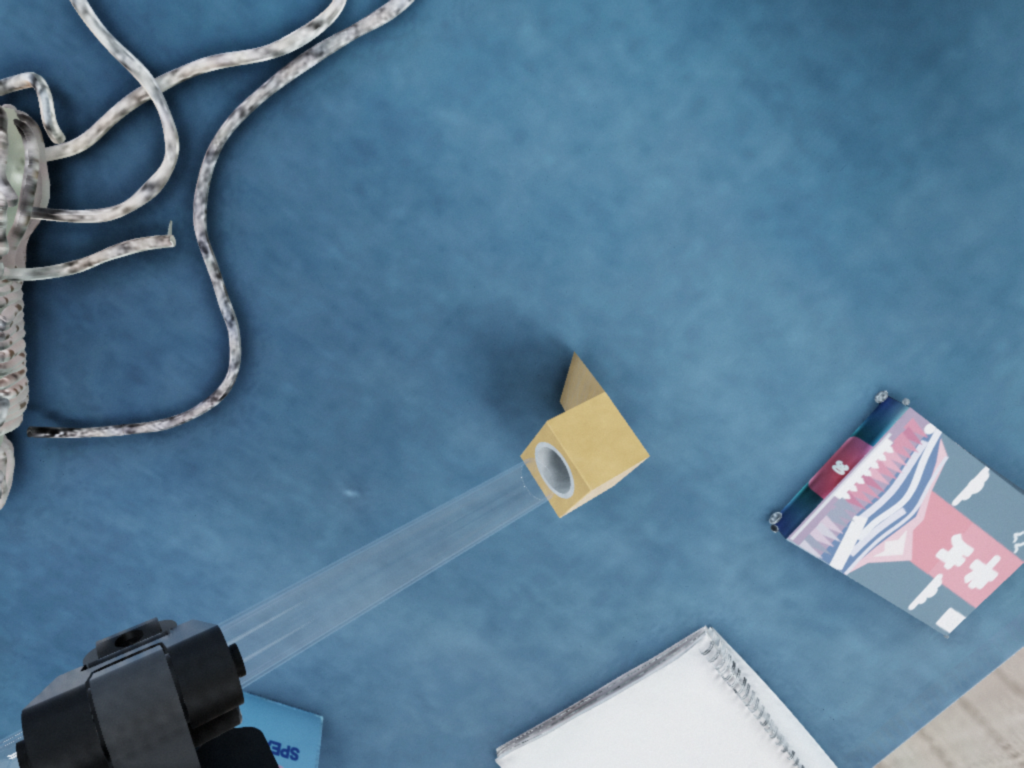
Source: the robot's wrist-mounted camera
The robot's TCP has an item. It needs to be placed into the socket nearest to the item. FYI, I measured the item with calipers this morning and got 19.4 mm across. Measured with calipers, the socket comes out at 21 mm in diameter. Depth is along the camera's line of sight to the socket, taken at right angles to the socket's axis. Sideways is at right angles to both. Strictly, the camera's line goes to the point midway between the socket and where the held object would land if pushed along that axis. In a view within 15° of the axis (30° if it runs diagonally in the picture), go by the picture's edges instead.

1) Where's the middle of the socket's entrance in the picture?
(553, 470)
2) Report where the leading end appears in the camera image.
(537, 479)
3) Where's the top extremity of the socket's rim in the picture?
(541, 447)
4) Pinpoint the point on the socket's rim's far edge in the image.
(543, 475)
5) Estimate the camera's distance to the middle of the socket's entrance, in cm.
27.0 cm
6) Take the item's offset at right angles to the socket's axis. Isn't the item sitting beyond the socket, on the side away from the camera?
Yes
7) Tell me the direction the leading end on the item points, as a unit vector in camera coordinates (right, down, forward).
[0.69, -0.28, 0.66]
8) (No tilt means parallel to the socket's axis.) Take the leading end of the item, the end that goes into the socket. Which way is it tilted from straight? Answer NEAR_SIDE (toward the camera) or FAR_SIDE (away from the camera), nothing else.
FAR_SIDE
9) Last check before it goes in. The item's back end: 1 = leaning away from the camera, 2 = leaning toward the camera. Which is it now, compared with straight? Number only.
2
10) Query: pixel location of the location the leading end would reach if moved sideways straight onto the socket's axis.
(548, 473)
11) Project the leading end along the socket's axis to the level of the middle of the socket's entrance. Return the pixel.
(543, 476)
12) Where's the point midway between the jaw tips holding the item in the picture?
(148, 697)
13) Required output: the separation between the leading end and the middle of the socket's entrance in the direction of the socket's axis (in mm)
3.0 mm
